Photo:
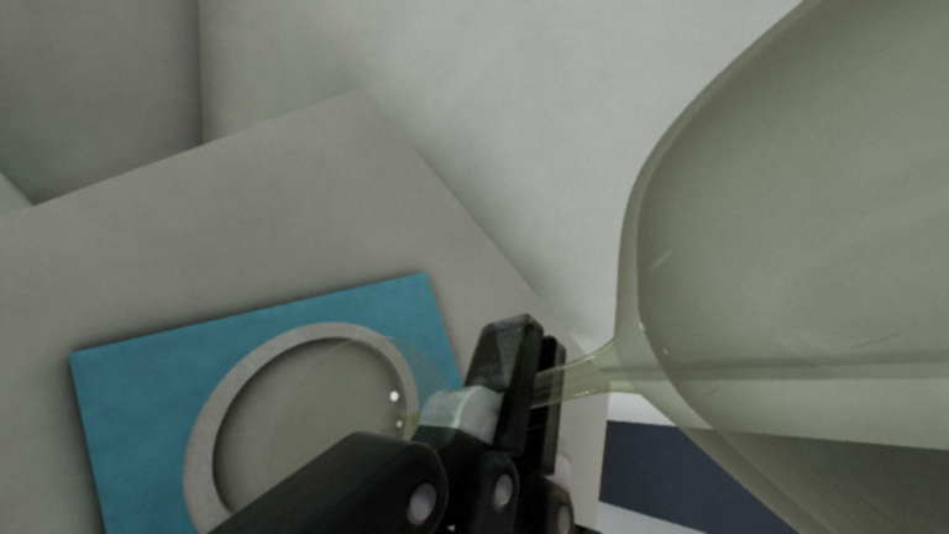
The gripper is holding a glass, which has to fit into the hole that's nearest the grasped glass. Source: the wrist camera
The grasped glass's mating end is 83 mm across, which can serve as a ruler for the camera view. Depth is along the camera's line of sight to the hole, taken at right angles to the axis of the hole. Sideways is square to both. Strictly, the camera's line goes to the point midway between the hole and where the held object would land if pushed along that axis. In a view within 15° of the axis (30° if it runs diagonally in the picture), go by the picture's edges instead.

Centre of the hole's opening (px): (329, 424)
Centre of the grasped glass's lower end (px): (384, 433)
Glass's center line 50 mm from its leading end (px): (469, 408)
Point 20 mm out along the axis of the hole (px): (342, 429)
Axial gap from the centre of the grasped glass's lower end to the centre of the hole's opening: 41.7 mm
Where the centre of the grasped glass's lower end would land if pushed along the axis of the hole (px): (349, 423)
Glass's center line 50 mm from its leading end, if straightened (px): (458, 453)

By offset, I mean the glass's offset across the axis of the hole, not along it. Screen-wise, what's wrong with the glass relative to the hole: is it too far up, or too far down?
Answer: It's too far up on the screen.

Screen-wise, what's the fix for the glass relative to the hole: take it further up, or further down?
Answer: Take it further down on the screen.

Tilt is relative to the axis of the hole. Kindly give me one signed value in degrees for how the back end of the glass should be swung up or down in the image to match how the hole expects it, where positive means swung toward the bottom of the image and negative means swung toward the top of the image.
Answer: +14.8°

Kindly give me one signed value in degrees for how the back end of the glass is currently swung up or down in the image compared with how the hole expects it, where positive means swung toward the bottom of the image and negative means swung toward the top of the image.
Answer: -14.8°

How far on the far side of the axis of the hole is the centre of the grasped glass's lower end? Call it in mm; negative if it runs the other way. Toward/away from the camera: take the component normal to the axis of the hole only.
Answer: 9.4

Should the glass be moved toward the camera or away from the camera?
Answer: toward the camera

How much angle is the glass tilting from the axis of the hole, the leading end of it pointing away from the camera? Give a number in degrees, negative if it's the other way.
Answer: -2.0

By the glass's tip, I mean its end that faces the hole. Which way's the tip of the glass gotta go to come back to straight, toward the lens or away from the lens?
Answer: Away
